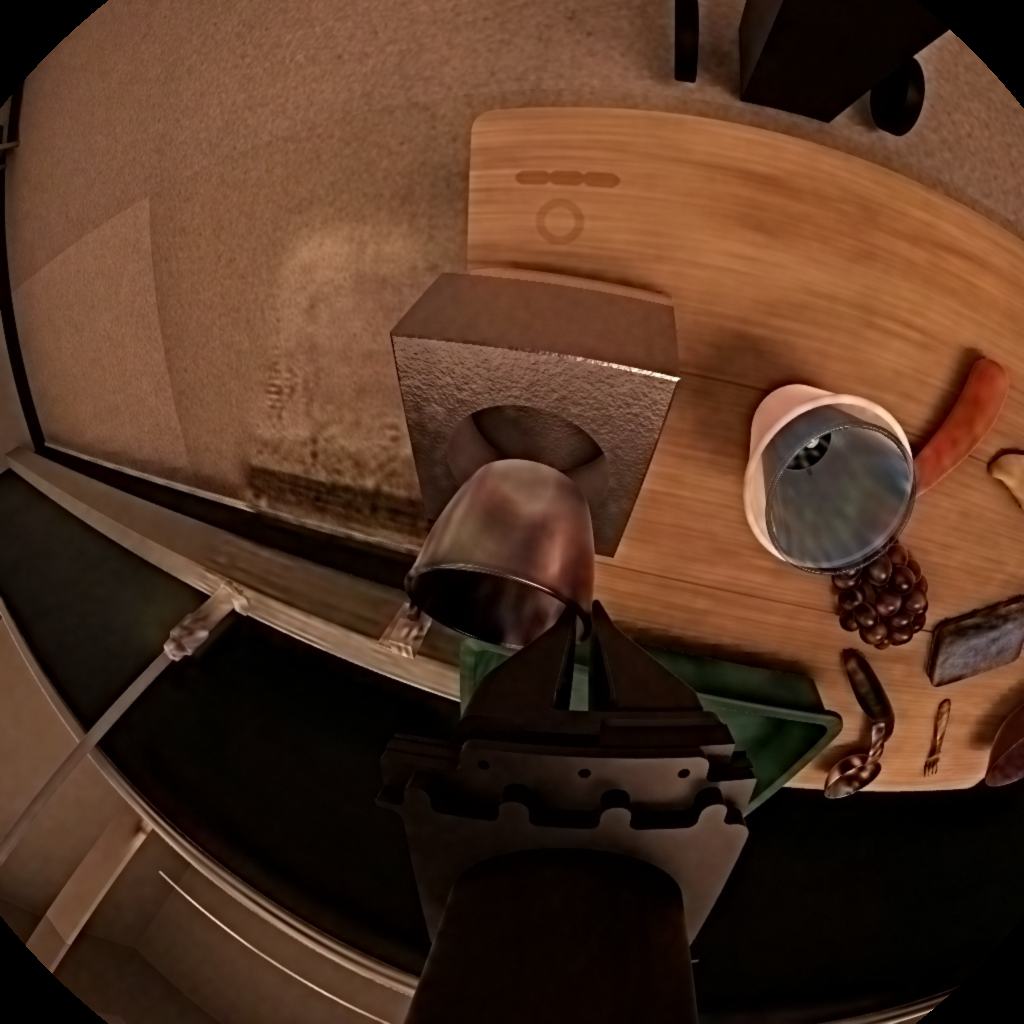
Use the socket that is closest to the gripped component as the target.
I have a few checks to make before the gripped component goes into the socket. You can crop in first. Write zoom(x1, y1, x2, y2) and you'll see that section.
zoom(350, 330, 710, 690)
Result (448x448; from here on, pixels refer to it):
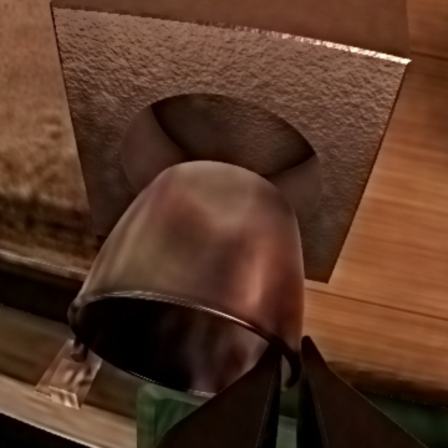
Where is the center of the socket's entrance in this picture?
(219, 175)
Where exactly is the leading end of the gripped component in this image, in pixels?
(222, 208)
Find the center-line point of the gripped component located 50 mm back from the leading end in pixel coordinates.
(186, 334)
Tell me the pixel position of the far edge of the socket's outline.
(203, 232)
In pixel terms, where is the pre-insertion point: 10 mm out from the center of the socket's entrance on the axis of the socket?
(212, 196)
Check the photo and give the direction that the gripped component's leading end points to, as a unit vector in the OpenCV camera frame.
[0.24, -0.79, 0.56]
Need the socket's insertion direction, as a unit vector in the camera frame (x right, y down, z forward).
[0.24, -0.78, 0.58]
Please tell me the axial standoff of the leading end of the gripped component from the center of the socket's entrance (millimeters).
5 mm
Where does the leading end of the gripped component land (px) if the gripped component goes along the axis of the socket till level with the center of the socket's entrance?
(225, 197)
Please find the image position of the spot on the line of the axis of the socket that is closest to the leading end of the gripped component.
(216, 185)
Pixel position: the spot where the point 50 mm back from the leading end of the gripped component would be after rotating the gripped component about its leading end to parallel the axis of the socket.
(187, 333)
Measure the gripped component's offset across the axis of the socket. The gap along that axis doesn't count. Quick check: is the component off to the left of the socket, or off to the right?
It's off to the right.
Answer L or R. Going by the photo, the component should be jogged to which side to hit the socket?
L
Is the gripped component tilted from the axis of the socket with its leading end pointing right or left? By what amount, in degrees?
0°
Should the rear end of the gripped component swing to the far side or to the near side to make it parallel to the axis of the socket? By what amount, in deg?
near side, 1°
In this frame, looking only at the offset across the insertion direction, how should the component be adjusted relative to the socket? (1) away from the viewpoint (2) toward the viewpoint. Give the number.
2
